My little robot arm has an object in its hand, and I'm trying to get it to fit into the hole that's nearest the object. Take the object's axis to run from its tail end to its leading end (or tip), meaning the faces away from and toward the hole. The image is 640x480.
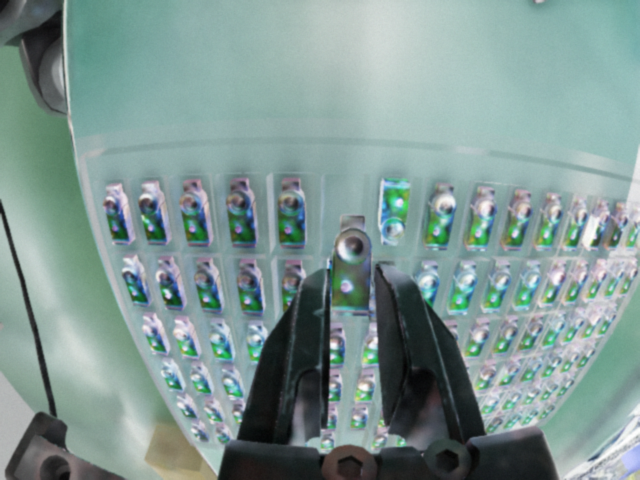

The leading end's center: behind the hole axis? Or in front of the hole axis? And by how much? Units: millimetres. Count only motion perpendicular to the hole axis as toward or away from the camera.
In front, 0.2 mm
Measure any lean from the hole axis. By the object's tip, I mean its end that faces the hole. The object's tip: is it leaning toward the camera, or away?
away
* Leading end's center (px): (350, 262)
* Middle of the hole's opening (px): (343, 217)
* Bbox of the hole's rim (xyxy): [319, 173, 370, 256]
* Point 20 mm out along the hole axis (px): (347, 237)
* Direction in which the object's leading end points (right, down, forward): [0.04, -0.11, 0.99]
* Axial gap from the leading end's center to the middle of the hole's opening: 39.9 mm
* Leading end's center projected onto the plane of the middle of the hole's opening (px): (343, 217)
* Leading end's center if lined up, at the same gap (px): (351, 262)
